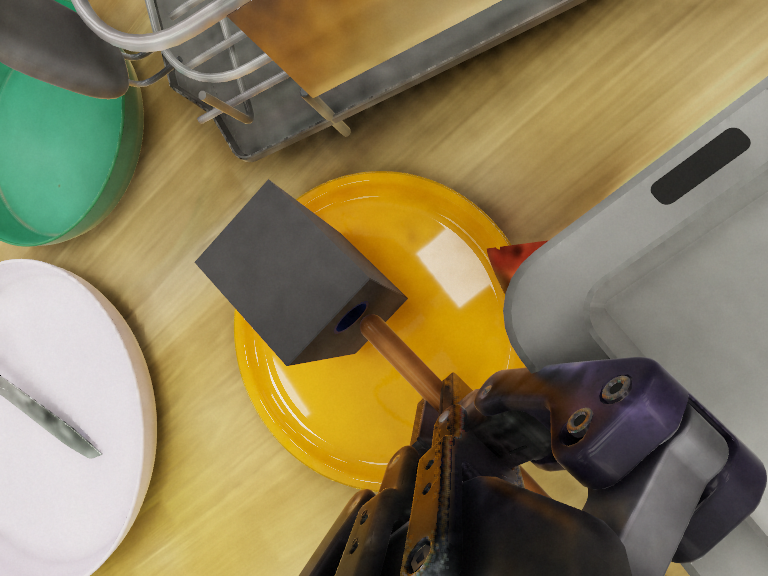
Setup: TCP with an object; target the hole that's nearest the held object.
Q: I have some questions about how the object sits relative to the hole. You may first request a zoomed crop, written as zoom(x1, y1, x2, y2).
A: zoom(280, 250, 440, 410)
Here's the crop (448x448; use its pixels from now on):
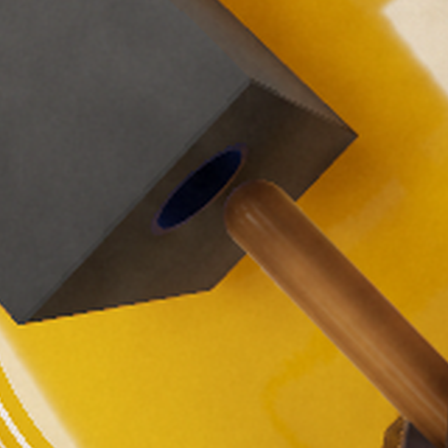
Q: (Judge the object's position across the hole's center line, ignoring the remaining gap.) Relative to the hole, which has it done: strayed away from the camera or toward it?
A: away
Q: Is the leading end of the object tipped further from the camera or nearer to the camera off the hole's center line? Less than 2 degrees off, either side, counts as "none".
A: Nearer
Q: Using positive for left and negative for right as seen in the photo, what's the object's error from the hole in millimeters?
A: -3.5 mm
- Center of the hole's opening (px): (200, 189)
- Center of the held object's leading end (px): (234, 189)
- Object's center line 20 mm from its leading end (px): (327, 286)
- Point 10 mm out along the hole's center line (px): (248, 237)
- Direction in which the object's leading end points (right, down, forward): [-0.70, -0.71, 0.10]
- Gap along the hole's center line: 2.4 mm
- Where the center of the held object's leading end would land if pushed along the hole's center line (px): (223, 178)
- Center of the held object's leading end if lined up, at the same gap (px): (212, 201)
